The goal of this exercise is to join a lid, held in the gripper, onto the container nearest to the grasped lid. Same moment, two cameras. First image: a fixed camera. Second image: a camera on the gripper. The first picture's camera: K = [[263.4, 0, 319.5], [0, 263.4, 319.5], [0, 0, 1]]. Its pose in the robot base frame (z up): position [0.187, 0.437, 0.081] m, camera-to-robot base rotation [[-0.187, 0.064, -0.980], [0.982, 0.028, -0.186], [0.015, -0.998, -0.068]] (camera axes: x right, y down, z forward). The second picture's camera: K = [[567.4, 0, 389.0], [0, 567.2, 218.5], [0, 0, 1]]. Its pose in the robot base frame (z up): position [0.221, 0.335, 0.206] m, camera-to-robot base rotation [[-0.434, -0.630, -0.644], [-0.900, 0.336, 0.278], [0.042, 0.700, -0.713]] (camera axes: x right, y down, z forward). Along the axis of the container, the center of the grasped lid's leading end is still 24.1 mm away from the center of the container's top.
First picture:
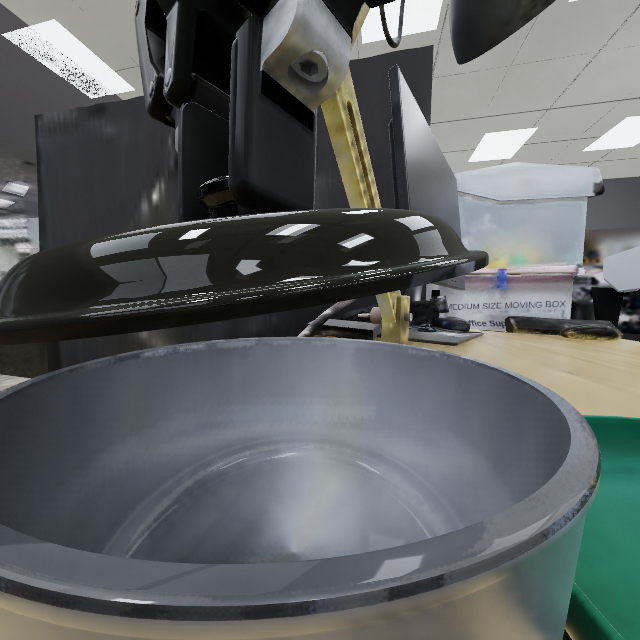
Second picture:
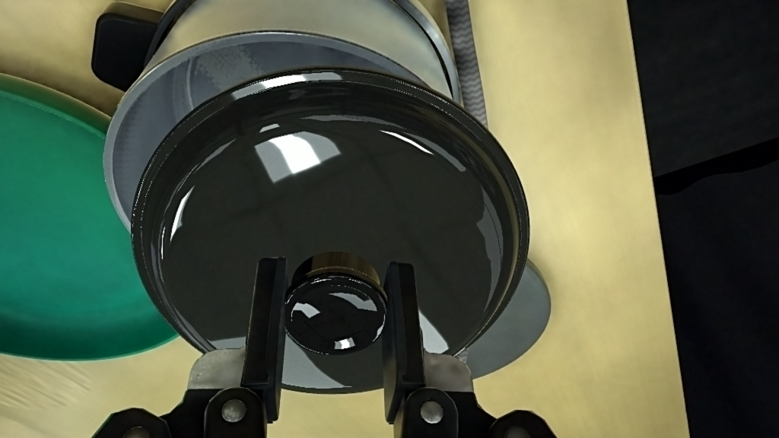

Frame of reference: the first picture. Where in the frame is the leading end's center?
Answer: (265, 283)
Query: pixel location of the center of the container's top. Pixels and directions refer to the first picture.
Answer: (295, 364)
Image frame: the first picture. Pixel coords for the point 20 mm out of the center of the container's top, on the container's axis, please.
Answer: (295, 296)
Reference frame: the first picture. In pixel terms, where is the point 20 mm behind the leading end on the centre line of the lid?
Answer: (254, 218)
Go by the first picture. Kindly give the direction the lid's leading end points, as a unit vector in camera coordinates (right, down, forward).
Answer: [0.13, 0.97, 0.21]
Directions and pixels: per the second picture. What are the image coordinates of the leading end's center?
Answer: (336, 256)
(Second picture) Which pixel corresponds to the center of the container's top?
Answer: (295, 202)
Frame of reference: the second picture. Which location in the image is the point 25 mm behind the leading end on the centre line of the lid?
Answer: (335, 310)
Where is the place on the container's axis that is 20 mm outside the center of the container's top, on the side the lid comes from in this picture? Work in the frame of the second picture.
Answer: (290, 245)
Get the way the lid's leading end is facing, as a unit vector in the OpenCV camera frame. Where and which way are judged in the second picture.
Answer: [-0.07, -0.54, 0.84]
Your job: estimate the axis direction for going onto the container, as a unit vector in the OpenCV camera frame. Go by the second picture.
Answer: [-0.04, -0.70, 0.71]
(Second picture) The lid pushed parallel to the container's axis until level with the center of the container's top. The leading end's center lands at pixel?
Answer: (338, 204)
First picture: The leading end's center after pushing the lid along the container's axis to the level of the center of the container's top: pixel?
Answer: (265, 357)
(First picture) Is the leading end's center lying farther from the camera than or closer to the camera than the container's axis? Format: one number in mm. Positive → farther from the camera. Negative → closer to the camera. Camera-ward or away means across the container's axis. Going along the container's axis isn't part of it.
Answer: 11.2
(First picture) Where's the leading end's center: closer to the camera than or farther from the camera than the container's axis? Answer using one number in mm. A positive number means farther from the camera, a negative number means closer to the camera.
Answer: 11.2
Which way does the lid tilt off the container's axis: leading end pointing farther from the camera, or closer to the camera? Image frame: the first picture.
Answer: Farther
